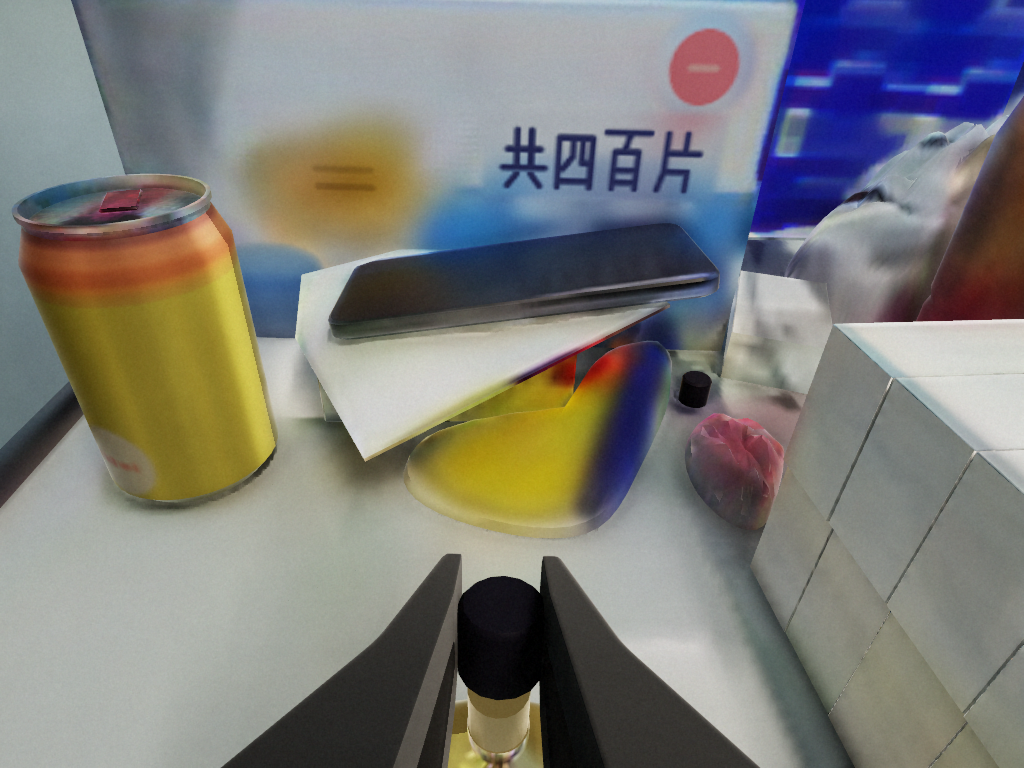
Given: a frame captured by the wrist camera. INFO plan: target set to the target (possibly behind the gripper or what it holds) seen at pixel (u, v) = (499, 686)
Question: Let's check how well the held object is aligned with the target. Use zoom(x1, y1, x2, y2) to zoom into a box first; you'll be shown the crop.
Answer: zoom(390, 548, 610, 768)
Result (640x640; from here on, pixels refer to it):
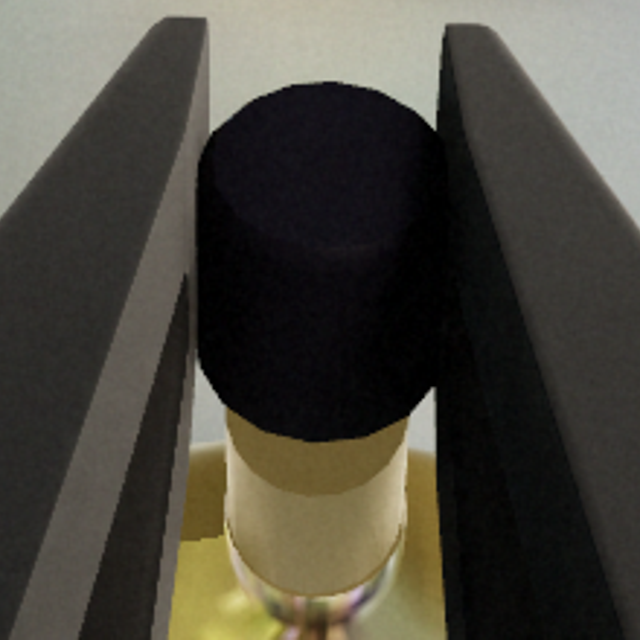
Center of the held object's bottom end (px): (321, 340)
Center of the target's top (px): (317, 404)
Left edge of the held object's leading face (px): (194, 336)
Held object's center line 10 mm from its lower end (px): (325, 213)
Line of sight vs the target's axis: 31 degrees
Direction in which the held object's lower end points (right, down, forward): [-0.03, 0.91, 0.40]
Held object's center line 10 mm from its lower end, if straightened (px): (323, 237)
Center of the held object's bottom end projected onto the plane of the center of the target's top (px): (319, 405)
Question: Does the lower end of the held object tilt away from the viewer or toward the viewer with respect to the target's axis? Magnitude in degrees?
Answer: 10 degrees toward
